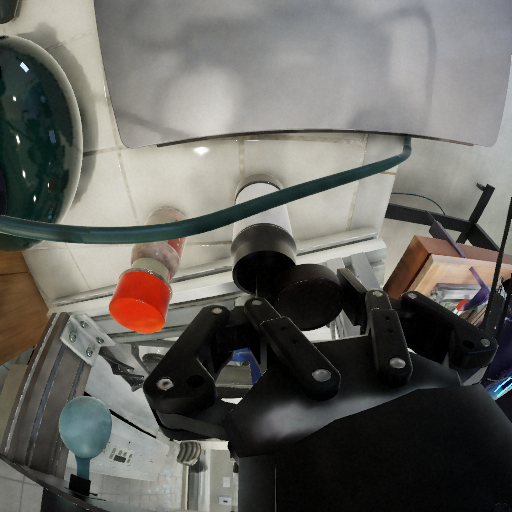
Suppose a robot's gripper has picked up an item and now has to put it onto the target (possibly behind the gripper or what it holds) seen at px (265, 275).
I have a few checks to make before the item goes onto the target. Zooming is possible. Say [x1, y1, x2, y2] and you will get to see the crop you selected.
[180, 170, 420, 410]
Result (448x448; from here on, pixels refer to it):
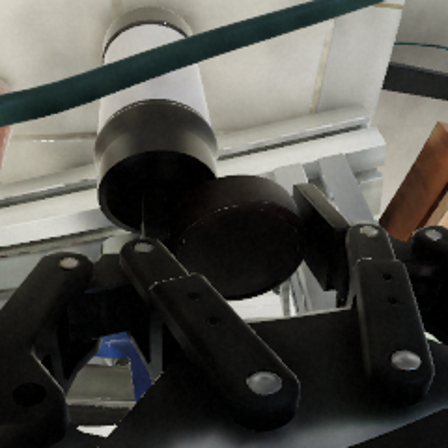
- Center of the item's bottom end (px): x=233, y=228
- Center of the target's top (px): x=158, y=197
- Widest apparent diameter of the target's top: 123 px
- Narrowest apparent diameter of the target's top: 86 px
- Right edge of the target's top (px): x=220, y=188
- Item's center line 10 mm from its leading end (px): x=237, y=248
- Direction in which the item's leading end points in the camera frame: [-0.01, -0.56, 0.83]
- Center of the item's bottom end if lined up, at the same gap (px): x=159, y=211
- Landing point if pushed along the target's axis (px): x=230, y=214
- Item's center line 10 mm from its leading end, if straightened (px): x=237, y=251

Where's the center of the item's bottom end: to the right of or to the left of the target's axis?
Right

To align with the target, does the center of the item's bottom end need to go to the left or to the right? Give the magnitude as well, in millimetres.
23 mm left

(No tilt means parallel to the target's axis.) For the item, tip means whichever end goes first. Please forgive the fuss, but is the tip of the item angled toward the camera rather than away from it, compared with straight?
No

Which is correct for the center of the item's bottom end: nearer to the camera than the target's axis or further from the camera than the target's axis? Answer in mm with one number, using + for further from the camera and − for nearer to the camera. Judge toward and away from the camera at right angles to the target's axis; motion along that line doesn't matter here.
+13

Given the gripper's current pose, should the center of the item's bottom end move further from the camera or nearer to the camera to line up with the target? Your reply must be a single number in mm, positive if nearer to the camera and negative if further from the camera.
+13
